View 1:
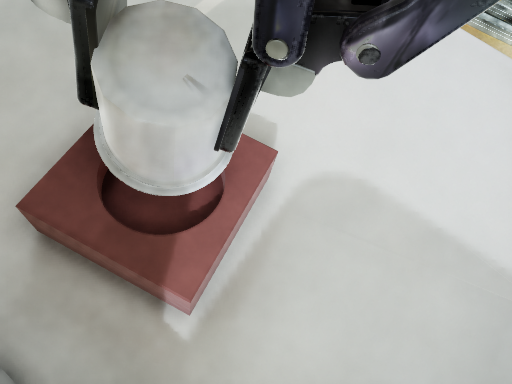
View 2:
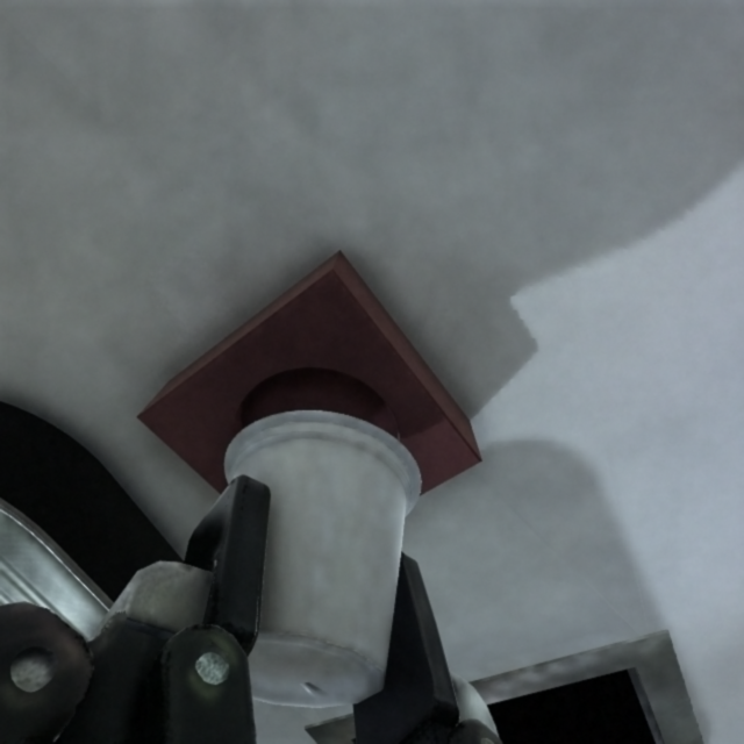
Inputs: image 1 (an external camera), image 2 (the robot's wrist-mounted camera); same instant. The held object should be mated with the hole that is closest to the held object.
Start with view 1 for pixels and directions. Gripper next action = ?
Tilt the held object's rear end 14 deg to the far side, pivoting on its leading end. Shift the held object 3.4 mm left and 6.1 mm to the near side. Then push it straight in.
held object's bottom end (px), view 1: (167, 129)
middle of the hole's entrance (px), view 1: (162, 176)
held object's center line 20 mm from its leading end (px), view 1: (167, 105)
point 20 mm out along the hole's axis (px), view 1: (160, 149)
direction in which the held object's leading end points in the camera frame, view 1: [-0.21, 0.24, 0.95]
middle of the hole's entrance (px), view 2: (316, 443)
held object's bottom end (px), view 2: (323, 477)
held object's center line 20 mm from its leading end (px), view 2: (310, 547)
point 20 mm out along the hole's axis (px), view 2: (307, 484)
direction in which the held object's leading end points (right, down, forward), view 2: [0.07, -0.63, 0.77]
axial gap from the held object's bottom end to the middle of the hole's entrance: 23.2 mm
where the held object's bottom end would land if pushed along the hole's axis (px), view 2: (331, 429)
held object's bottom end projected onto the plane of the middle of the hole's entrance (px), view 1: (170, 163)
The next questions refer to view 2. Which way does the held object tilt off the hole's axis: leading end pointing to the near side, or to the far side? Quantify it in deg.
14 deg to the near side
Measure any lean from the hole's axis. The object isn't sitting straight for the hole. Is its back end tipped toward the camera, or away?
Away
